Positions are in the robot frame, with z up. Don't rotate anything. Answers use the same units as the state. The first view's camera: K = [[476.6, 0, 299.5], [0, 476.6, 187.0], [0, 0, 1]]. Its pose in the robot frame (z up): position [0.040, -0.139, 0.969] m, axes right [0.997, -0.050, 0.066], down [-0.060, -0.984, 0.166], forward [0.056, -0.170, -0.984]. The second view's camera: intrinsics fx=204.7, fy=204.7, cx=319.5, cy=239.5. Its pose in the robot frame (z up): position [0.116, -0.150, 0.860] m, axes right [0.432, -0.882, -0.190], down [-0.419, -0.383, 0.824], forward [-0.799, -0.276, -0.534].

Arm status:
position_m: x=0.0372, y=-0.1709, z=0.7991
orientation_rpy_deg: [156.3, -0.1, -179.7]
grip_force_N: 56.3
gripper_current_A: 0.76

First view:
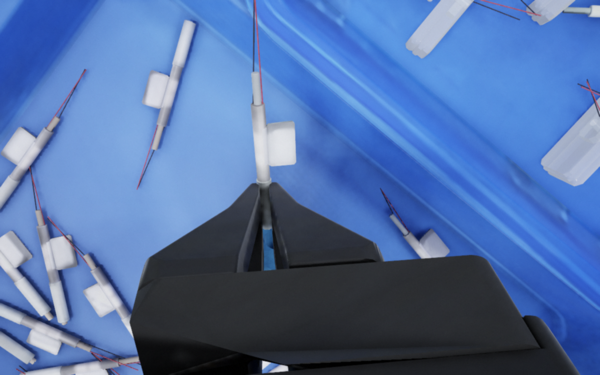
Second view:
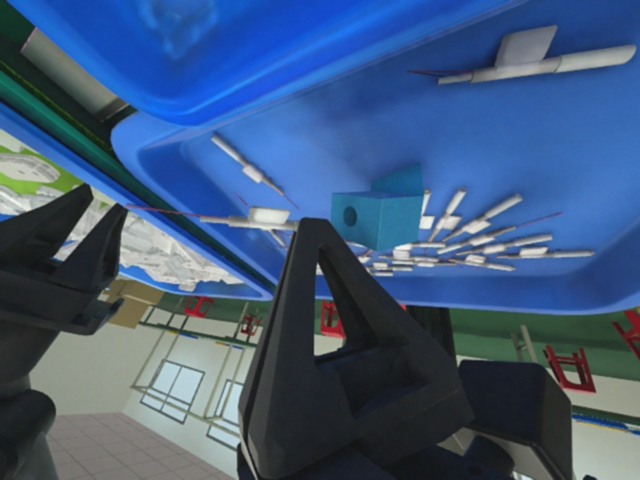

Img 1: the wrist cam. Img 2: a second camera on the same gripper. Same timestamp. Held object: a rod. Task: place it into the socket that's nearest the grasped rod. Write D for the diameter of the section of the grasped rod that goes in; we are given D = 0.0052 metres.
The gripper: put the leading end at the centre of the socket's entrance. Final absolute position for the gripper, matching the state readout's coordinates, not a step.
x=0.0411, y=-0.1786, z=0.7895
